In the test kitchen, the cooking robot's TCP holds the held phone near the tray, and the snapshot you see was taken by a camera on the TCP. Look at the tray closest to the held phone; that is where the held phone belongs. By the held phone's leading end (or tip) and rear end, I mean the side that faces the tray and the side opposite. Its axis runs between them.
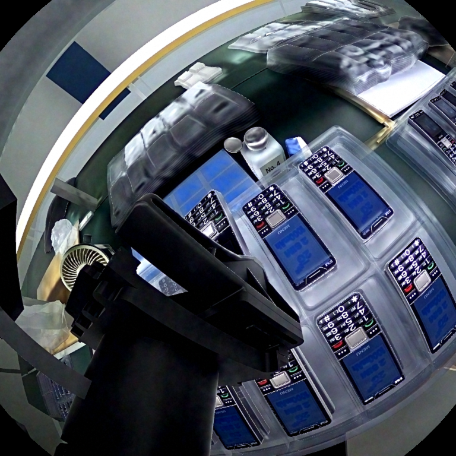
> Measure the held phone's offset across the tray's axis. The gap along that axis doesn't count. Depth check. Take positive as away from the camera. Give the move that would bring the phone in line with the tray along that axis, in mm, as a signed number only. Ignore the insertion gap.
-6.5
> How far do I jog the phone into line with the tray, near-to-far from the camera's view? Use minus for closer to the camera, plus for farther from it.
-6.5 mm
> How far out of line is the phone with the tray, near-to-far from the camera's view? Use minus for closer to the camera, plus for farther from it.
+6.5 mm
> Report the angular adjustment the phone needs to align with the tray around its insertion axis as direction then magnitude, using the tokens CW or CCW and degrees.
CCW 4
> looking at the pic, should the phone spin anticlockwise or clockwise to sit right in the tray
anticlockwise
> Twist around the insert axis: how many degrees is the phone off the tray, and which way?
4°, clockwise
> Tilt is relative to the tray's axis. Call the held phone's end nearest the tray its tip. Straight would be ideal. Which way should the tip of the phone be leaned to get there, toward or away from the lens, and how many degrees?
Away from the lens, 11°
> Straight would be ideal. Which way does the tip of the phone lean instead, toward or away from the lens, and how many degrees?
Toward the lens, 11°
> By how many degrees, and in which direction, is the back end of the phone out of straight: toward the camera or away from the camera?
11°, away from the camera
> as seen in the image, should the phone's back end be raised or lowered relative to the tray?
it should be raised.
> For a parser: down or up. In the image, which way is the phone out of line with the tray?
up
